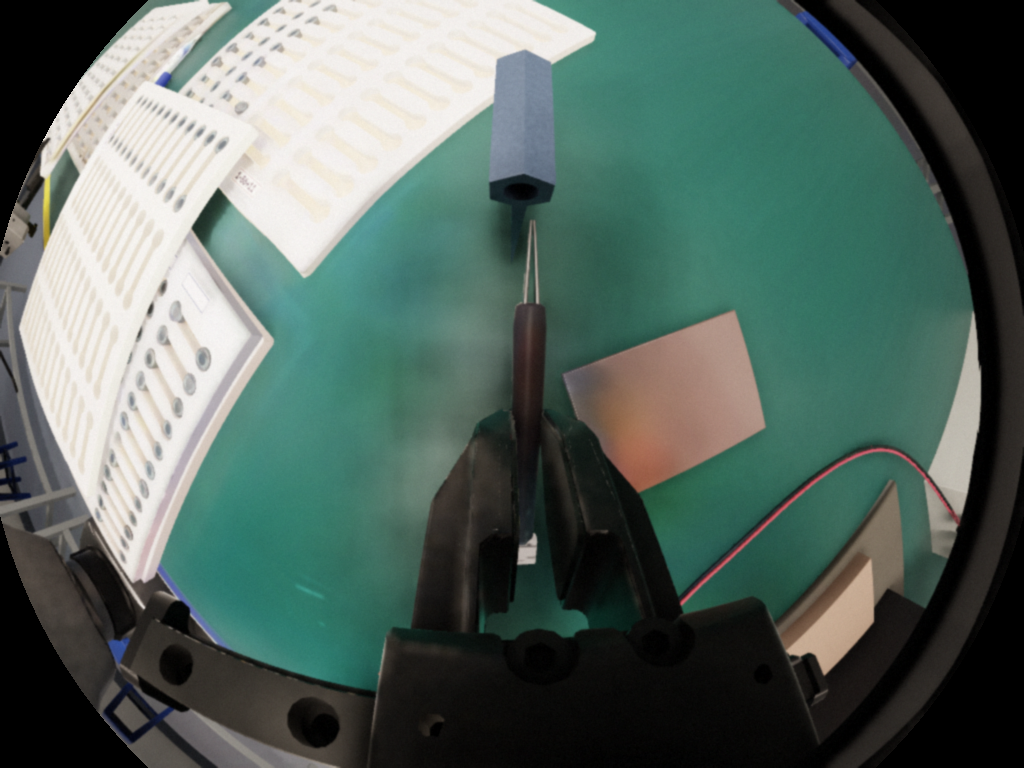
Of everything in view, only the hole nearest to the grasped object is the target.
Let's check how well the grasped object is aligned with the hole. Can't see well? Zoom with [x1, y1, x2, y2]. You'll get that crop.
[440, 170, 630, 360]
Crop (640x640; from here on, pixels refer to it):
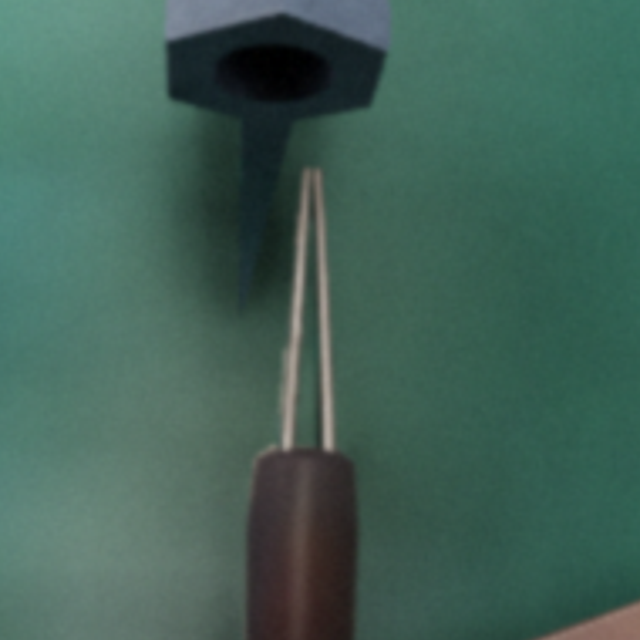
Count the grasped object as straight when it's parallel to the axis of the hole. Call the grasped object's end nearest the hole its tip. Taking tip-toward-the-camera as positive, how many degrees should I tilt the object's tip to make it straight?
-14 degrees
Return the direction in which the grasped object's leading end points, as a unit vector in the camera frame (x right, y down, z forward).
[0.02, -0.96, -0.26]
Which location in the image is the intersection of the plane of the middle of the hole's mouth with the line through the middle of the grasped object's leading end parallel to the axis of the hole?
(313, 106)
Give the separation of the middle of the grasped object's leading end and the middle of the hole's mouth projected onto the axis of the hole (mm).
5.5
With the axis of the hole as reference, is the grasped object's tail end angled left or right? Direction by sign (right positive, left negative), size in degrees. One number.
-1
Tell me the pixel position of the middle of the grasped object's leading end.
(312, 168)
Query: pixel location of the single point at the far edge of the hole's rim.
(274, 102)
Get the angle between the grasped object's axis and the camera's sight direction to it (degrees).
79
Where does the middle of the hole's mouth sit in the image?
(273, 74)
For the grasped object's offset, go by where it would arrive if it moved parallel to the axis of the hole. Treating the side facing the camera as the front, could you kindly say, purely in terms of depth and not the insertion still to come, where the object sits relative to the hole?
Behind it
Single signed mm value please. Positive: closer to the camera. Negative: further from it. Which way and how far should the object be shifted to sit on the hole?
5.2
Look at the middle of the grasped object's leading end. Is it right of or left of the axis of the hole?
Right
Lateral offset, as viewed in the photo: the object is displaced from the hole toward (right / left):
Right
